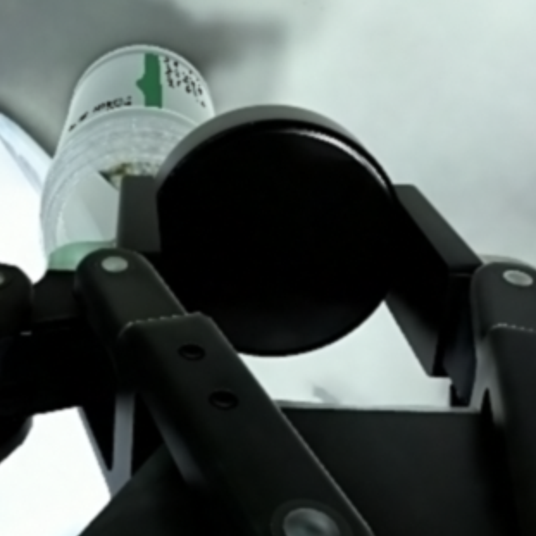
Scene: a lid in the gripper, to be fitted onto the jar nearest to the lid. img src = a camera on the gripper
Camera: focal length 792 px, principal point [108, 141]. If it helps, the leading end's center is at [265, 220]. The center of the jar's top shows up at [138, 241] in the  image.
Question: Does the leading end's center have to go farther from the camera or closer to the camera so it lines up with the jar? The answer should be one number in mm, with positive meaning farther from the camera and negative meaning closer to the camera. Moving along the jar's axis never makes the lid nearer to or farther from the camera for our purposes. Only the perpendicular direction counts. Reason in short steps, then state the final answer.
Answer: Leading end at [265, 220], jar at [138, 241]
Gap along the axis ≈ 6.5 mm
Pushed straight on, it lands at [261, 208]
Its miss has a component of 16.1 px closer to the camera
Scale that way ≈ 4.19 px/mm
Offset = 16.1 / 4.19 = 3.8 mm
So: +3.8
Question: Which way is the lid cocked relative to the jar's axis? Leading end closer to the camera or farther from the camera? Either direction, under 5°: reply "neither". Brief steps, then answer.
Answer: Leading end at [265, 220]
10 mm back along its center line: [272, 239]
If it were straight, that would be at [272, 241]
The difference has a component of 2.3 px closer to the camera
At about 4.61 px/mm, that's 2.3 / 4.61 = 0.5 mm
Its rear end leans asin(0.5 / 10) = 3° that way, so its leading end points farther from the camera
So: neither
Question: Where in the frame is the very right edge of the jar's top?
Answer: [236, 228]
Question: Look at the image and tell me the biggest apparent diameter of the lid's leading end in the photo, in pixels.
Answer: 242 px
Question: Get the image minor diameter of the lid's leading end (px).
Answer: 222 px
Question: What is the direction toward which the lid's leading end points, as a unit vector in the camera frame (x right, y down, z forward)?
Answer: [0.05, -0.27, 0.96]
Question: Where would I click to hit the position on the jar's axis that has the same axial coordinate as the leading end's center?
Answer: [138, 254]
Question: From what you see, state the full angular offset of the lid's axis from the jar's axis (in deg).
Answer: 3°
